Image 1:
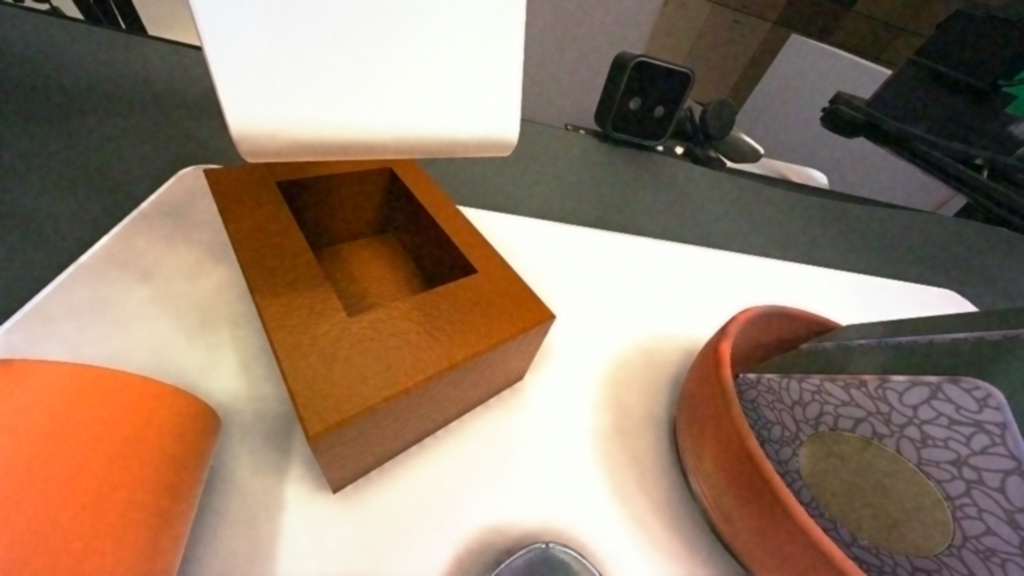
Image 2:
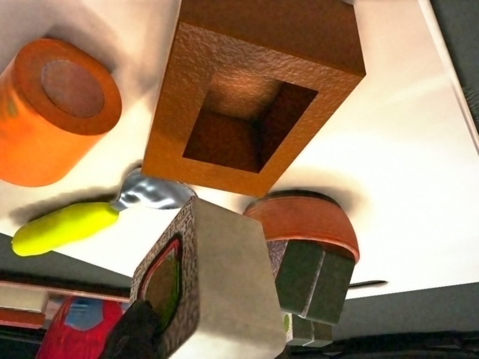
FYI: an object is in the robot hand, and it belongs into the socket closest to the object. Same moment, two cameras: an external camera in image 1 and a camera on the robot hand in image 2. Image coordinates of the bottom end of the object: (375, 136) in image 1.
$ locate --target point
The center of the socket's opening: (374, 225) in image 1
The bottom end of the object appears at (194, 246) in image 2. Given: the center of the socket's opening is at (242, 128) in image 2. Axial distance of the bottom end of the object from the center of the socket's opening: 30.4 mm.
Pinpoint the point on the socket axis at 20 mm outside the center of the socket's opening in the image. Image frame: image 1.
(369, 136)
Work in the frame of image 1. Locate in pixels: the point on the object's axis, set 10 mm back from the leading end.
(361, 35)
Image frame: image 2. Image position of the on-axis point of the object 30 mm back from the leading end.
(198, 346)
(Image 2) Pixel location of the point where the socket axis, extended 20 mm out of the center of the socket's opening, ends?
(240, 187)
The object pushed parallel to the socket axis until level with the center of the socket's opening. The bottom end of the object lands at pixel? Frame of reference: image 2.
(202, 158)
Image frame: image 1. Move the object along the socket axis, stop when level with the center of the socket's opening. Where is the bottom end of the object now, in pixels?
(382, 298)
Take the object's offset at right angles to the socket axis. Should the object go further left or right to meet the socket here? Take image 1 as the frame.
left
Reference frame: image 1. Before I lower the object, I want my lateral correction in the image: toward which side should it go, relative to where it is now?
The left.
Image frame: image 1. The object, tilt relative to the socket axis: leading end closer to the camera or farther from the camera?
closer
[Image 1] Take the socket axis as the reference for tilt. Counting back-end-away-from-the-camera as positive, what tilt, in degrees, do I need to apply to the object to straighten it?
-20 degrees
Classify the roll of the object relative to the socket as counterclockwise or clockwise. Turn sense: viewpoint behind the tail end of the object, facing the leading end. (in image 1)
clockwise
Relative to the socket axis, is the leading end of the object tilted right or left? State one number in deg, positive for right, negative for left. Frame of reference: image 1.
5
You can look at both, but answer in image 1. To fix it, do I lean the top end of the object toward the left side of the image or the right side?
Right side
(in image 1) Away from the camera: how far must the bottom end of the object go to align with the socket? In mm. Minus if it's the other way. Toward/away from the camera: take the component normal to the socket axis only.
20.7
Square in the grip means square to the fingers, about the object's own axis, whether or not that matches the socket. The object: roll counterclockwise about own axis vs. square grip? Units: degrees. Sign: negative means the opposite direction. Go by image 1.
-1
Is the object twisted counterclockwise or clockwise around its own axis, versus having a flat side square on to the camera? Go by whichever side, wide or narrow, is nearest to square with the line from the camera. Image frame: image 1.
counterclockwise
